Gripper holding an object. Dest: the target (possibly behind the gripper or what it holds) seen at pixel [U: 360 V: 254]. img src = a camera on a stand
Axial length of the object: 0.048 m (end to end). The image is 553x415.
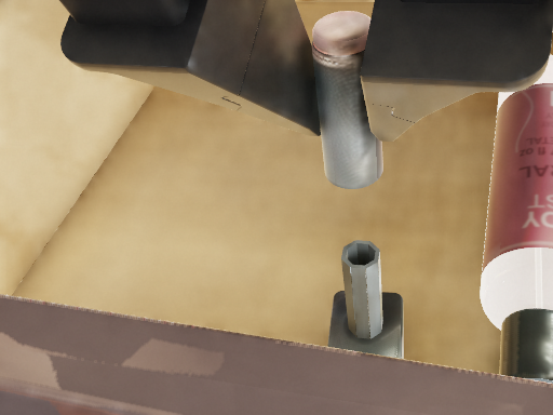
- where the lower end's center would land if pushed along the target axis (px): [359, 246]

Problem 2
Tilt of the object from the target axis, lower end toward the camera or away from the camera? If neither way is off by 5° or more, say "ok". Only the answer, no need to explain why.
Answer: ok
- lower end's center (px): [353, 169]
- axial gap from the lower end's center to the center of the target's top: 34 mm
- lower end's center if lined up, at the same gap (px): [354, 176]
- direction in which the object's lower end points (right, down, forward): [0.14, 0.71, 0.69]

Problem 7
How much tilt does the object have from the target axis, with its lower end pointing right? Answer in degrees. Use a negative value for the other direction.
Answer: 0.1
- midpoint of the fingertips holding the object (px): [347, 126]

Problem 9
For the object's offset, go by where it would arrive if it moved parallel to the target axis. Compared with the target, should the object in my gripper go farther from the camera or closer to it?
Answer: It should go closer to the camera.

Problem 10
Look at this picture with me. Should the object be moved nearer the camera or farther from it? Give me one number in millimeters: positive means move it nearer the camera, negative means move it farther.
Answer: +3 mm
